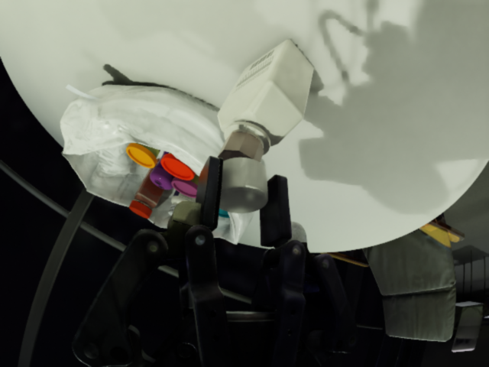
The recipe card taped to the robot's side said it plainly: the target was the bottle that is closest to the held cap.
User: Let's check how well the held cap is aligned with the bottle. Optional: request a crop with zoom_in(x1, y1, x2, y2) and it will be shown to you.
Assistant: zoom_in(190, 120, 290, 220)
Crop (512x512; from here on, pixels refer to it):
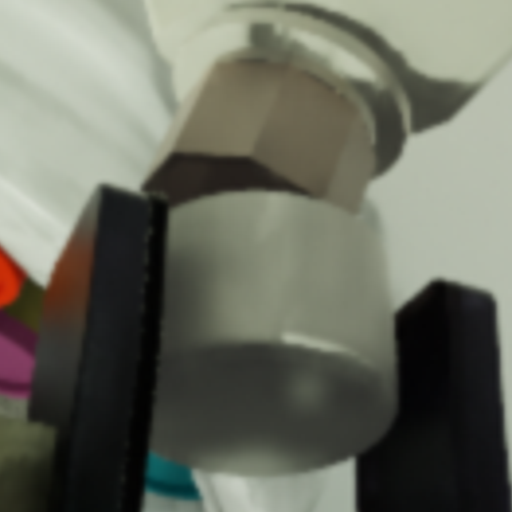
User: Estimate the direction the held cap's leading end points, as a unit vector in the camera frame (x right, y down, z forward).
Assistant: [-0.01, -0.83, 0.56]
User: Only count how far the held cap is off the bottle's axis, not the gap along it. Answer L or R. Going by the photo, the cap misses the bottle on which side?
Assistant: R
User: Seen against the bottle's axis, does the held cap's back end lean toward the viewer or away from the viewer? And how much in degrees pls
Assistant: 9.4° toward
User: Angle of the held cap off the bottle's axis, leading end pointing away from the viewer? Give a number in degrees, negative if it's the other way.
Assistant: 9.4
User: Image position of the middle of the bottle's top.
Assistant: (240,221)
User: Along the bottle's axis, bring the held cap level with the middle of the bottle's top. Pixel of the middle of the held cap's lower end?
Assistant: (274,233)
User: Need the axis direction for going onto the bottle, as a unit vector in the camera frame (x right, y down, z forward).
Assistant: [0.31, -0.83, 0.46]
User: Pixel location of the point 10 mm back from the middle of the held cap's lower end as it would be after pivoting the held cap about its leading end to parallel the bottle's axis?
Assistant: (227,352)
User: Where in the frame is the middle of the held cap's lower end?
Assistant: (257,278)
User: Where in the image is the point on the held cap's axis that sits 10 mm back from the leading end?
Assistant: (257,352)
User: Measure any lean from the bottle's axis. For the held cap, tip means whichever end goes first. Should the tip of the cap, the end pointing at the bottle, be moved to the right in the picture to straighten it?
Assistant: Yes
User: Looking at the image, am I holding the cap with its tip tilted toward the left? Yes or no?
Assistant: Yes
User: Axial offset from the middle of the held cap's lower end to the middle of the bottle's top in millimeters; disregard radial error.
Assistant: 6.3 mm
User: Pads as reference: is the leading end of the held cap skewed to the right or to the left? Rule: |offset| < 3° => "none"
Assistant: none
